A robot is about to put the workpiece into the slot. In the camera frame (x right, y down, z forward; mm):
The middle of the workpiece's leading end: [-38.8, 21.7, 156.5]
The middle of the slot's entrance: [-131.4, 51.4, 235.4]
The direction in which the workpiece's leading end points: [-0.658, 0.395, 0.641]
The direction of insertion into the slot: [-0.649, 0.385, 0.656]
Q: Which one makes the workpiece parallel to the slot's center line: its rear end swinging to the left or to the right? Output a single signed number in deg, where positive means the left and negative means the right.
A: +1
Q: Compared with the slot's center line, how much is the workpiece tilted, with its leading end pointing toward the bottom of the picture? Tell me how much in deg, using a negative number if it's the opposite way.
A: +1
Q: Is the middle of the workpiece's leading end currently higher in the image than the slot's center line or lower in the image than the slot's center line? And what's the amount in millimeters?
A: lower, 14.3 mm
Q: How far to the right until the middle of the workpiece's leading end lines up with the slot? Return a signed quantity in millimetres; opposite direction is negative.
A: -16.4
